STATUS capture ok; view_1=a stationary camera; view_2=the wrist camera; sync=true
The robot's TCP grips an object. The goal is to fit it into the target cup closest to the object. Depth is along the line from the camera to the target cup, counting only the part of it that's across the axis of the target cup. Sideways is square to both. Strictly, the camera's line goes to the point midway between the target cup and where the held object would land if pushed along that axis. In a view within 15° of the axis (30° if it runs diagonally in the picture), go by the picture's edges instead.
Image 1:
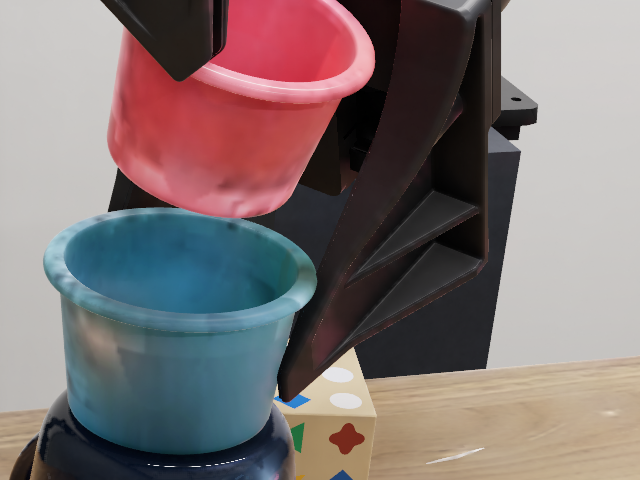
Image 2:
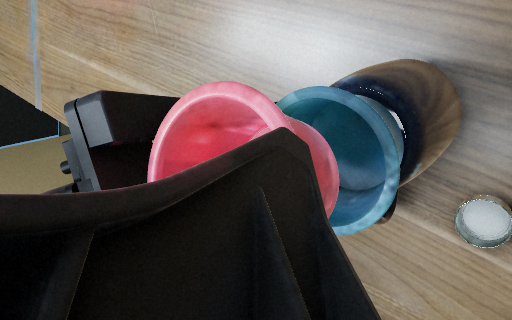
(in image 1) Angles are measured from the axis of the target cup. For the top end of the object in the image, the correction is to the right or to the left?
left
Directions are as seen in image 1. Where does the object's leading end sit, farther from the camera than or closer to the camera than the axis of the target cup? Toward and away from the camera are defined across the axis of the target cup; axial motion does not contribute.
Farther
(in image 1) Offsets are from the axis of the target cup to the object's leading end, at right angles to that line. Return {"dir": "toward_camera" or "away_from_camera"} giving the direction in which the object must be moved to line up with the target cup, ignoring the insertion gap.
{"dir": "toward_camera"}
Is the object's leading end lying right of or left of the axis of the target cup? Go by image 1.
Right
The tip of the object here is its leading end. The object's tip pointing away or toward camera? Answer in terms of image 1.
away
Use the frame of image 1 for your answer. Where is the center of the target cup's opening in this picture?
(181, 260)
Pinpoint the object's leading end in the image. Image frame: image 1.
(200, 162)
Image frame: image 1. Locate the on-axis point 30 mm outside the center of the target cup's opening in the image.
(190, 160)
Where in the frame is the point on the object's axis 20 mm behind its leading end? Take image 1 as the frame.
(220, 101)
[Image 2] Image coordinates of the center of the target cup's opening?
(319, 164)
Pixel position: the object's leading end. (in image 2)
(284, 179)
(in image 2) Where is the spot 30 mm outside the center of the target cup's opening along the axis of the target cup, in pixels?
(288, 182)
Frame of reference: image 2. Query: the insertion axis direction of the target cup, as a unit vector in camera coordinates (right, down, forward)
[0.56, -0.25, 0.79]
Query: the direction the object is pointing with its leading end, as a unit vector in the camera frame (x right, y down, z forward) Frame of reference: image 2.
[0.59, 0.00, 0.81]
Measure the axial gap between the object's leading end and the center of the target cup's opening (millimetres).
29.4
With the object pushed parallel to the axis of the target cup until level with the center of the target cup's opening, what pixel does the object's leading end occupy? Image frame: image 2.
(314, 162)
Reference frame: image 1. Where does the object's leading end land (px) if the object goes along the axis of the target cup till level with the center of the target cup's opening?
(190, 259)
